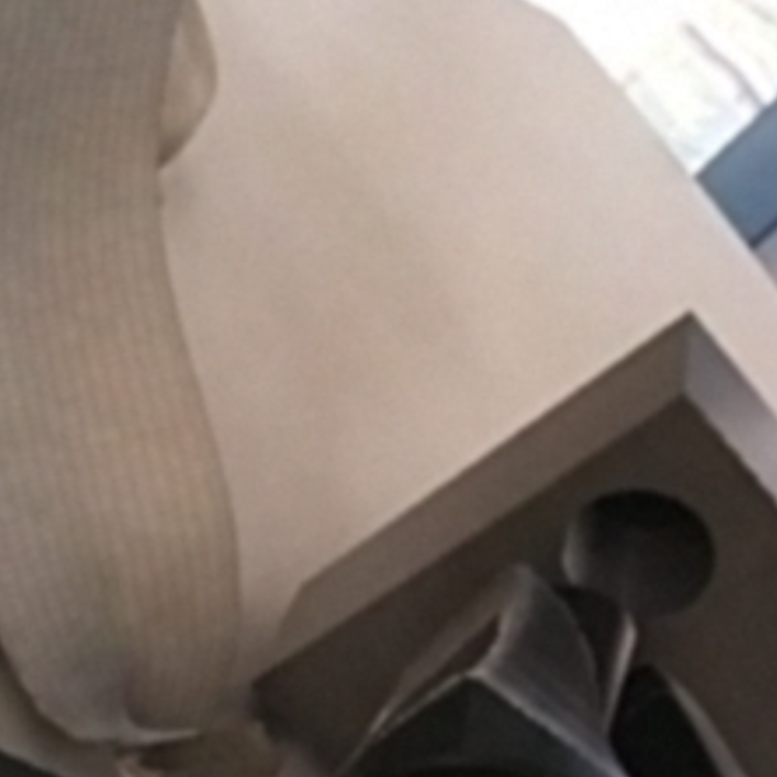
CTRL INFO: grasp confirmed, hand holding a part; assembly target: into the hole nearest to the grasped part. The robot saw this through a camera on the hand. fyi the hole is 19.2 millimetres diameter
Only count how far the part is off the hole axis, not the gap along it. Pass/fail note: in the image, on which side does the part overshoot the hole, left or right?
Left
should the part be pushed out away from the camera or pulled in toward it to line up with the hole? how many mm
pulled in toward the camera, 10 mm
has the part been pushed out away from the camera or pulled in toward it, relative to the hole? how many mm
pushed out away from the camera, 10 mm
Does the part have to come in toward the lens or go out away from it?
in
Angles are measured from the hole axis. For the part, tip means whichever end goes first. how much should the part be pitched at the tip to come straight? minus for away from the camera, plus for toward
-7°
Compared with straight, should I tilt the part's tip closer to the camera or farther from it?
Farther from the camera.
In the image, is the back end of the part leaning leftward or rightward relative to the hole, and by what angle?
Leftward, 5°
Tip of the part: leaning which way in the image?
Right
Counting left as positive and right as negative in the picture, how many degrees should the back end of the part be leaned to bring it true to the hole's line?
-5°
